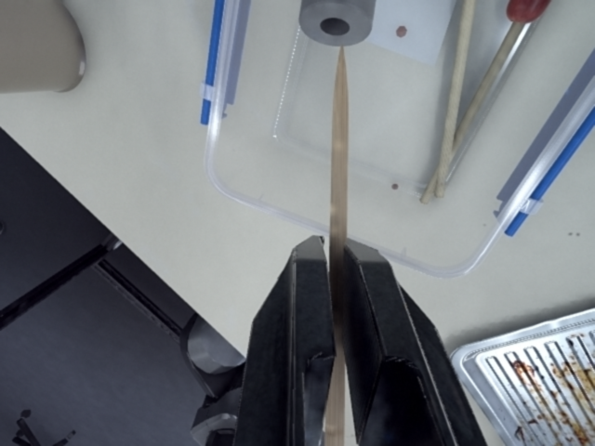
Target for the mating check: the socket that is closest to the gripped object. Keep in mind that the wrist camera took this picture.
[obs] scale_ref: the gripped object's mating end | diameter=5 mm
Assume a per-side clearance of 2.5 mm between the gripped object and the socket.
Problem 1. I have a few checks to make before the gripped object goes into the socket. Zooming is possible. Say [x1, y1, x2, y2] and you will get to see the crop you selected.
[260, 0, 430, 170]
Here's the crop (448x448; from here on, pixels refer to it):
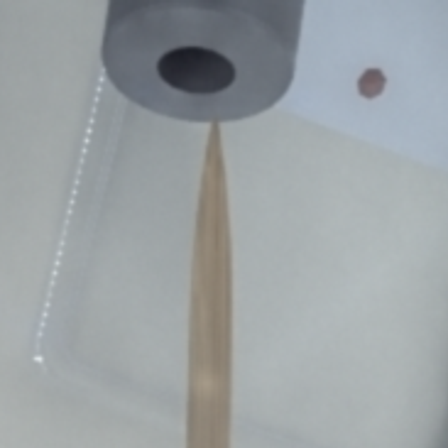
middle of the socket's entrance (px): (196, 71)
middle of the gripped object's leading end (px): (214, 114)
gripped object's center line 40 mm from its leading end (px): (208, 422)
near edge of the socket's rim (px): (199, 47)
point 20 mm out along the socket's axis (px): (173, 227)
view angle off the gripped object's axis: 51 deg
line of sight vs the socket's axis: 60 deg
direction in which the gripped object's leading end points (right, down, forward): [0.04, -0.98, 0.19]
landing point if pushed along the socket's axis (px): (223, 57)
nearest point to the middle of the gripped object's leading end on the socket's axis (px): (188, 126)
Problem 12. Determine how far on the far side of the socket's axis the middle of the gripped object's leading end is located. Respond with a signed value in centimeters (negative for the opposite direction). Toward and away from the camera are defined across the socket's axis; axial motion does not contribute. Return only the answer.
-0.36
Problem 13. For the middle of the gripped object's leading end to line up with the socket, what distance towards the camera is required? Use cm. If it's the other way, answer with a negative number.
-0.36
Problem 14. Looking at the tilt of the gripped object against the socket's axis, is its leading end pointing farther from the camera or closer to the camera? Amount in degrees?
farther, 11 deg
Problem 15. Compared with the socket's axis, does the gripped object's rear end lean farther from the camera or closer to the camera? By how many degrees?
closer, 11 deg
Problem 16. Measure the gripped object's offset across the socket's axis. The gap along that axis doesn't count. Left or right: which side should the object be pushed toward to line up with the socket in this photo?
left
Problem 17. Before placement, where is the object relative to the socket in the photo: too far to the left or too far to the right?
It's too far to the right.
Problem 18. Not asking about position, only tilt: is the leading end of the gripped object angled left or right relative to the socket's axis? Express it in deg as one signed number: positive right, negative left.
-6
